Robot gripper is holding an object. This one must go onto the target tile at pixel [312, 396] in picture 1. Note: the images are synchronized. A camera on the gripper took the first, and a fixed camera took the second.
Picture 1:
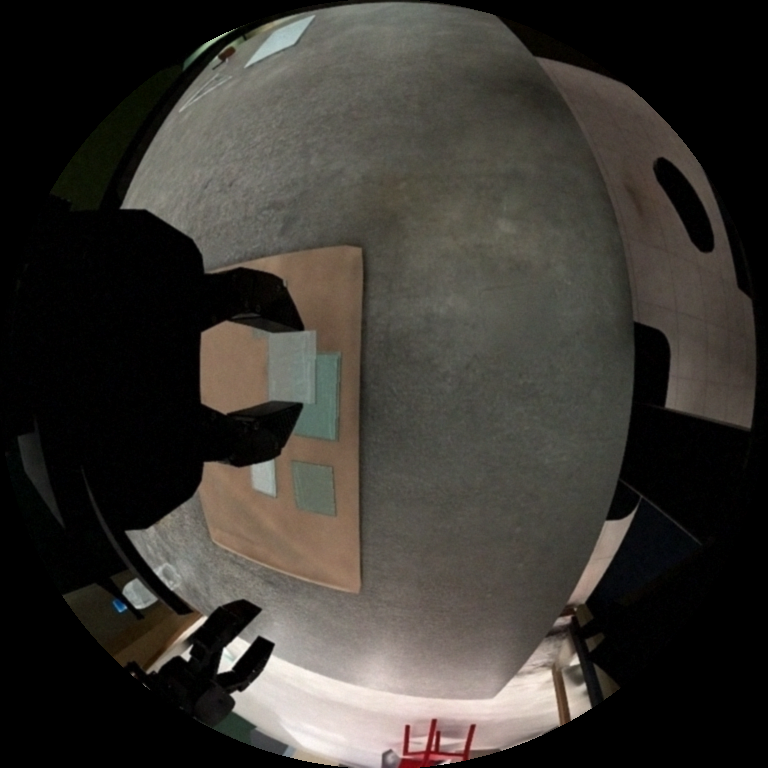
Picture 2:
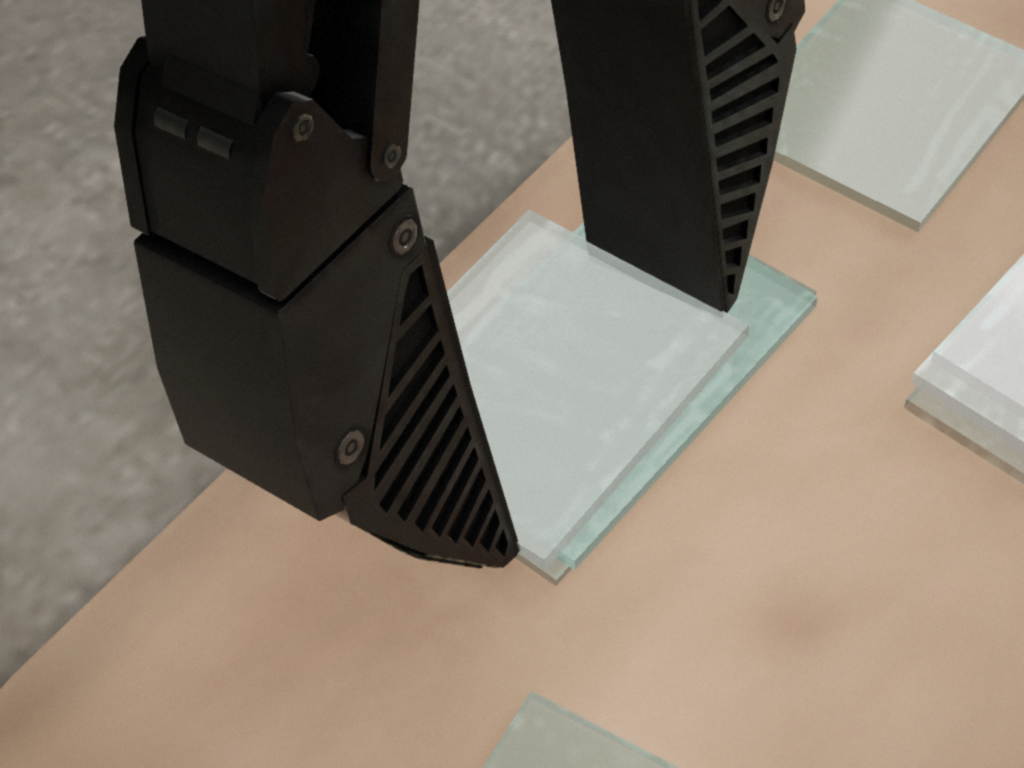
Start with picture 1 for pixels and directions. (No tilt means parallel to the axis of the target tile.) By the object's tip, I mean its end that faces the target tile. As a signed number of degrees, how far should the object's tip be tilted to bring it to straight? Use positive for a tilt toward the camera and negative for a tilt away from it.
+3°
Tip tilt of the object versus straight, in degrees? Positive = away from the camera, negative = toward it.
+3°
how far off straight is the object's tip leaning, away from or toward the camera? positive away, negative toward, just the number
+3°
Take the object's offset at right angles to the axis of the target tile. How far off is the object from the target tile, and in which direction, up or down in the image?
25.9 mm up
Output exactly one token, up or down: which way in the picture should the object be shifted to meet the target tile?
down
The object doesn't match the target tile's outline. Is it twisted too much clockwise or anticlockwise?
anticlockwise
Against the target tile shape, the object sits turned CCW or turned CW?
CCW
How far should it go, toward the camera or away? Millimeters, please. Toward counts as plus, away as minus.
+1.9 mm
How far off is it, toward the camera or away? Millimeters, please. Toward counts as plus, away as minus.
-1.9 mm
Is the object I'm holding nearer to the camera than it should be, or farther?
It's farther than it should be.
